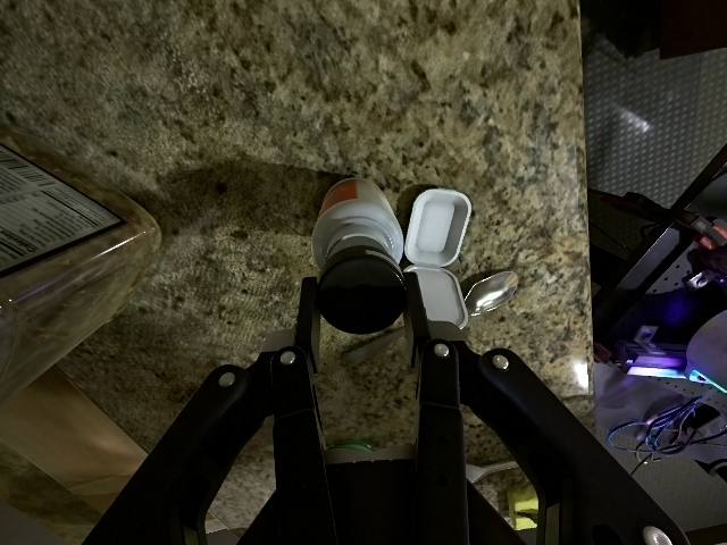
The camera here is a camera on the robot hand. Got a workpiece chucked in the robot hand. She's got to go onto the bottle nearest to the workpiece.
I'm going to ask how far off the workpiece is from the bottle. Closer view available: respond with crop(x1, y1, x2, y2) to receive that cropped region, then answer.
crop(270, 190, 440, 360)
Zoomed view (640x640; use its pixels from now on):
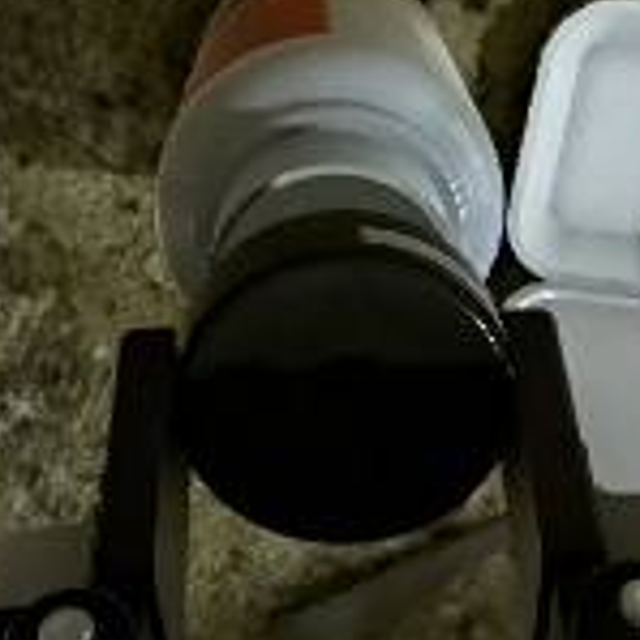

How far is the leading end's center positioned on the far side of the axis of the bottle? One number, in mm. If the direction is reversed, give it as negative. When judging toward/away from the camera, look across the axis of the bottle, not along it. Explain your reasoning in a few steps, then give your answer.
Leading end at [342, 353], bottle at [334, 283]
Gap along the axis ≈ 2.9 mm
Pushed straight on, it lands at [341, 342]
Its miss has a component of 59.7 px to the far side
Scale that way ≈ 7.07 px/mm
Offset = 59.7 / 7.07 = 8.4 mm
=> 8.4

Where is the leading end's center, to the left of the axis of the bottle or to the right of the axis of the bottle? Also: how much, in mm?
right, 0.4 mm

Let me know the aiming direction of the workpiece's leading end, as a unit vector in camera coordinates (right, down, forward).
[-0.04, -0.46, 0.89]

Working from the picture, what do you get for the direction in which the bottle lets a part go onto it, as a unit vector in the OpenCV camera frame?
[-0.04, -0.43, 0.90]

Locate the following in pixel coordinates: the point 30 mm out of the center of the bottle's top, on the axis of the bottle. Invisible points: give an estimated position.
[342, 403]
